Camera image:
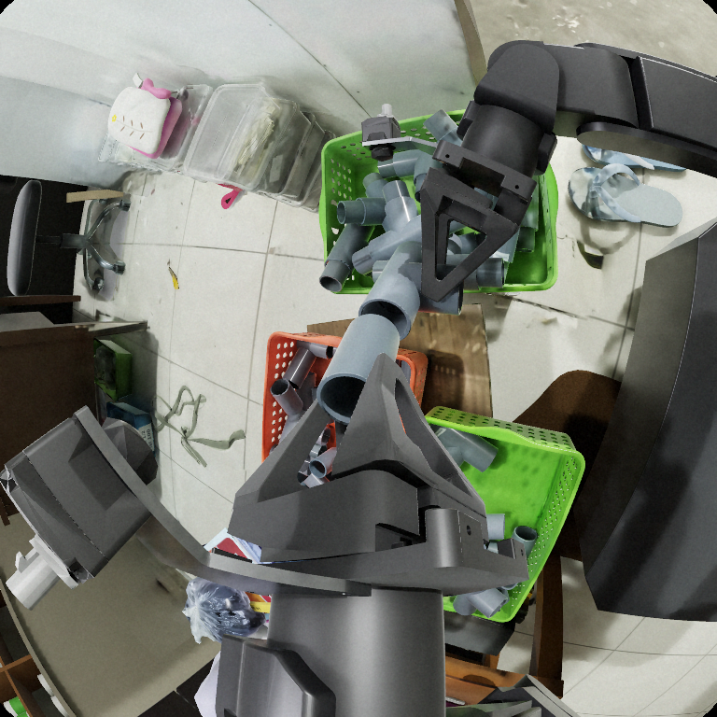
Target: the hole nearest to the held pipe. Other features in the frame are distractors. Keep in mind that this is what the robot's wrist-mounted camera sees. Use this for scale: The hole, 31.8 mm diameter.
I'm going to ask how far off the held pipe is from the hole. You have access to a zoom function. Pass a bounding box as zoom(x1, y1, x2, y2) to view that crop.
zoom(250, 230, 480, 460)
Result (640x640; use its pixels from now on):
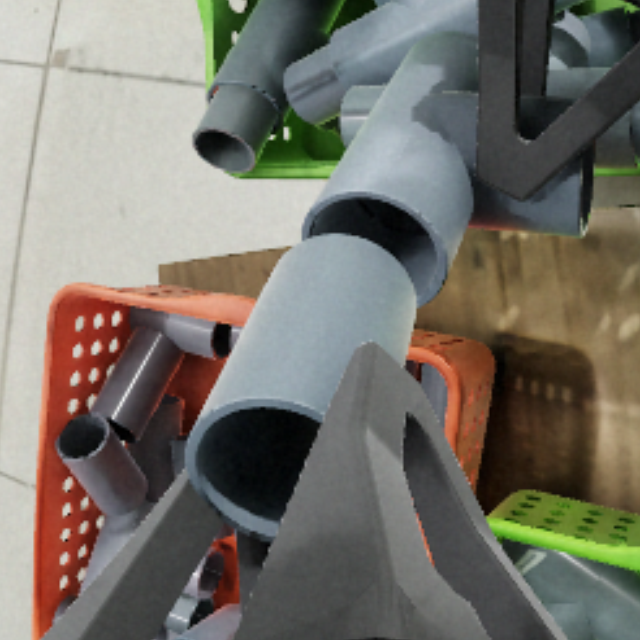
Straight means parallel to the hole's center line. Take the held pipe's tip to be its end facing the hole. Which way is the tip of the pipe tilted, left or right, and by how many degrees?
Left, 4 degrees
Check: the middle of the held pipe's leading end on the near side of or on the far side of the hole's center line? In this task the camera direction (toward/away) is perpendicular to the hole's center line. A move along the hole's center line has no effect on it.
Near side
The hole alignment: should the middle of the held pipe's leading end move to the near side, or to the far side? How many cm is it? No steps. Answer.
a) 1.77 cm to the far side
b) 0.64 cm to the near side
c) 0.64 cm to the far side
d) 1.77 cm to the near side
a
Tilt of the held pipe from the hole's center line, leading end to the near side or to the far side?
Far side
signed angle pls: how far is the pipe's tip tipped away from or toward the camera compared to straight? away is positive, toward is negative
+14°
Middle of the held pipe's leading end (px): [342, 300]
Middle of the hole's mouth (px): [372, 254]
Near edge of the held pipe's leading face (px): [371, 240]
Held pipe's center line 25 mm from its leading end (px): [317, 367]
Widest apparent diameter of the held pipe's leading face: 150 px
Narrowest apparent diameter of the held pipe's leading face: 127 px
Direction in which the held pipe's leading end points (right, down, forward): [0.21, -0.54, 0.82]
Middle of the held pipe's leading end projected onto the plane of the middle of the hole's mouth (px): [393, 201]
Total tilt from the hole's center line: 14 degrees
